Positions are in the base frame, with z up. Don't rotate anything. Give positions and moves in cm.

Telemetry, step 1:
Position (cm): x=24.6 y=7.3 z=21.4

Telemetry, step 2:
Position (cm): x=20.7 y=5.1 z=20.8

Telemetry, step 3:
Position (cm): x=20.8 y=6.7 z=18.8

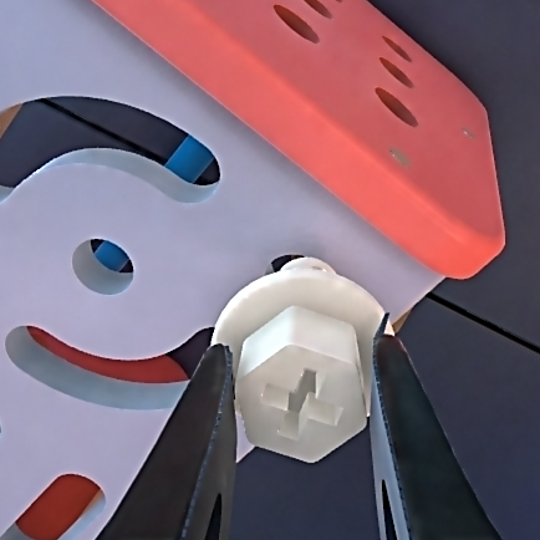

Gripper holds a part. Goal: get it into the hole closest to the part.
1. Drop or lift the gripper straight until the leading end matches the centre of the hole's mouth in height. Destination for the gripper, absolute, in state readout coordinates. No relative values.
x=20.8 y=6.7 z=18.4
